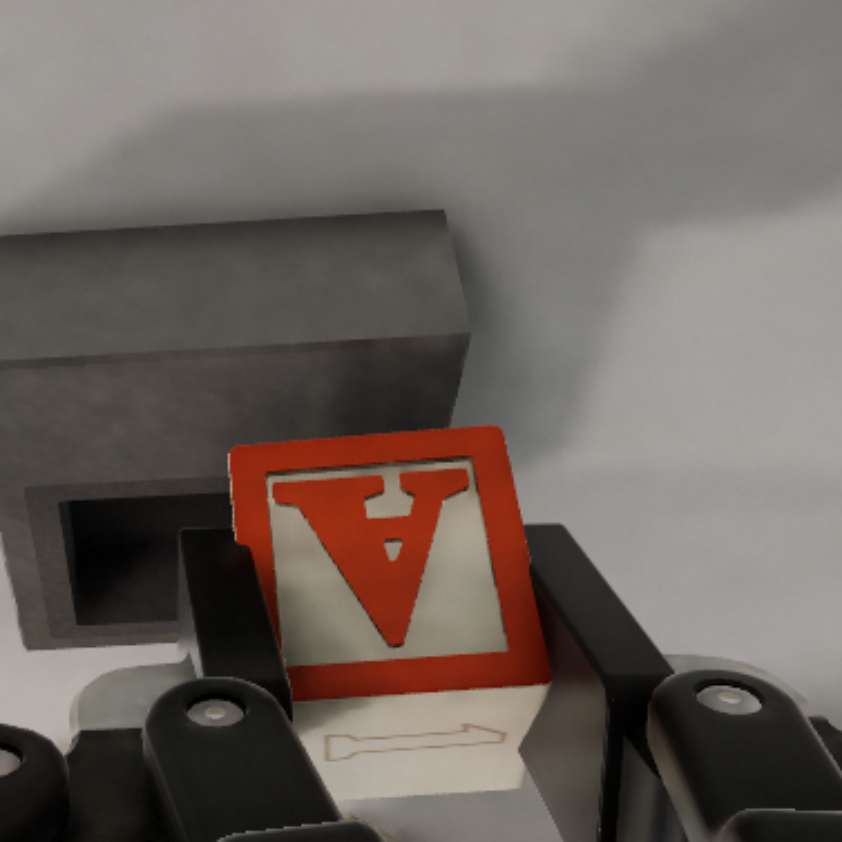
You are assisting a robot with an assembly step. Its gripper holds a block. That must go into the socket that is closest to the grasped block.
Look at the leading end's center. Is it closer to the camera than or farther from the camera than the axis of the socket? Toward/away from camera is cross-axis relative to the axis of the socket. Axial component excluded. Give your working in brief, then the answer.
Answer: Leading end at [362, 500], socket at [199, 561]
Gap along the axis ≈ 7.9 mm
Pushed straight in, it lands at [353, 443]
Its miss has a component of 100.9 px closer to the camera
Scale that way ≈ 3.91 px/mm
Offset = 100.9 / 3.91 = 25.8 mm
Final answer: Closer
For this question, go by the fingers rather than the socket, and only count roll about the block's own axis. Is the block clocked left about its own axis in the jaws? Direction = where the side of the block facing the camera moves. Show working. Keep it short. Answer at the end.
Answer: Across its leading end, its midline runs from [234, 511] to [492, 490]
Square in the fingers, that would run from [234, 503] to [490, 498]
So it's rolled about 7° left
Final answer: Yes
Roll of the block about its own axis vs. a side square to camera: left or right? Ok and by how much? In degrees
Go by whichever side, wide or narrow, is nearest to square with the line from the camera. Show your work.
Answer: Across its leading end, its midline runs from [234, 511] to [492, 490]
Square to the camera, that would run from [235, 516] to [492, 485]
So it's rolled about 4° right
Final answer: 4° right
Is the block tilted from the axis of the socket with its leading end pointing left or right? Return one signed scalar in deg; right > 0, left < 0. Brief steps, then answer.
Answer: Leading end at [362, 500]
30 mm back along its center line: [397, 749]
If it were straight, that would be at [401, 748]
The difference has a component of 3.8 px left
At about 9.61 px/mm, that's 3.8 / 9.61 = 0.4 mm
Its rear end leans asin(0.4 / 30) = 1° that way, so its leading end points right
Final answer: 1
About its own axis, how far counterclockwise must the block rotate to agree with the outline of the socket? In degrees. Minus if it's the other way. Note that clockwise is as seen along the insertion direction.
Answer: -4
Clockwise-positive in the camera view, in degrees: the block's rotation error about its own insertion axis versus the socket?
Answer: -4°
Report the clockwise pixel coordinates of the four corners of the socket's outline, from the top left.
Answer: [57, 501], [341, 485], [323, 612], [76, 626]
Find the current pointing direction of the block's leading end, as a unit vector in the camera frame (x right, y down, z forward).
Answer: [-0.03, -0.81, 0.59]
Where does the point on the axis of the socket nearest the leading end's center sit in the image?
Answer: [203, 614]
